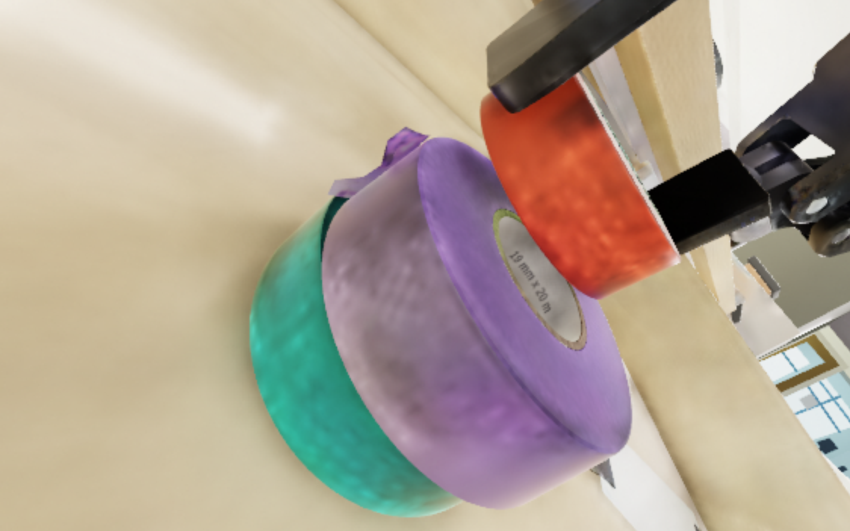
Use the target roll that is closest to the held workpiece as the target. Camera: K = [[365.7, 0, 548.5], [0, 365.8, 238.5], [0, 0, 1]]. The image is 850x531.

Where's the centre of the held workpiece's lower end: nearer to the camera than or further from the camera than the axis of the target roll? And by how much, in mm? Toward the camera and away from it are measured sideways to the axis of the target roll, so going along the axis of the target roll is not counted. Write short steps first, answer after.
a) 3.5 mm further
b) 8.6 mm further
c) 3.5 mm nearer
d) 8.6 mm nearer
Leading end at (551, 198), target roll at (544, 273)
Gap along the axis ≈ 9.0 mm
Pushed straight on, it lands at (521, 219)
Its miss has a component of 10.3 px further from the camera
Scale that way ≈ 1.2 px/mm
Offset = 10.3 / 1.2 = 8.6 mm
Answer: b

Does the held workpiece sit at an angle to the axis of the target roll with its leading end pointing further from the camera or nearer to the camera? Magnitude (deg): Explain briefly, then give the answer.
If it were straight, the held workpiece would be seen about 81° from end-on
It's seen about 76° from end-on
Its rear end leans 81 - 76 = 5° nearer to the camera, so its leading end points further from the camera
Answer: 5° further

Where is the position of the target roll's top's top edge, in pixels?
(453, 133)

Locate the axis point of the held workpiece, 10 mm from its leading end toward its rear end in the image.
(588, 176)

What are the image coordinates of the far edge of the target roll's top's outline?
(567, 247)

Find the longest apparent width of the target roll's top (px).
363

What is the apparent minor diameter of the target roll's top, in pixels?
117

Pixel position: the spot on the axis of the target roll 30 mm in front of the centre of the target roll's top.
(667, 197)

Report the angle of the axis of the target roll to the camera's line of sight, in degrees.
73

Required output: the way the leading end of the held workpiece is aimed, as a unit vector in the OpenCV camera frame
[-0.84, 0.46, 0.30]

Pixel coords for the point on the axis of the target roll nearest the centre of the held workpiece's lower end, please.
(579, 252)

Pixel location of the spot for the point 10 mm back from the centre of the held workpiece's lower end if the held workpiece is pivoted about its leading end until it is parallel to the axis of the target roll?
(587, 173)

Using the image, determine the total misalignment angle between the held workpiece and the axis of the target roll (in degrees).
6
